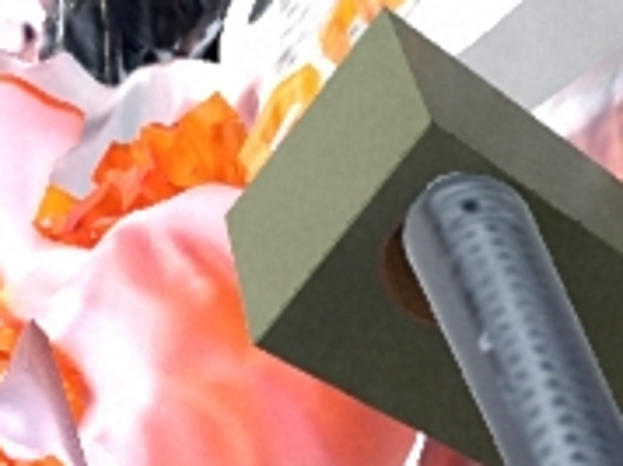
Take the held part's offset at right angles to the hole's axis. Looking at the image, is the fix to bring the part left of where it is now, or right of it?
The fix is to bring it left.
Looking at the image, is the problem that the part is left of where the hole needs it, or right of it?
It's right of it.
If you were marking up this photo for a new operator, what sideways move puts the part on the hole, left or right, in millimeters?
Left, 4.7 mm
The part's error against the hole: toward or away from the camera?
Toward
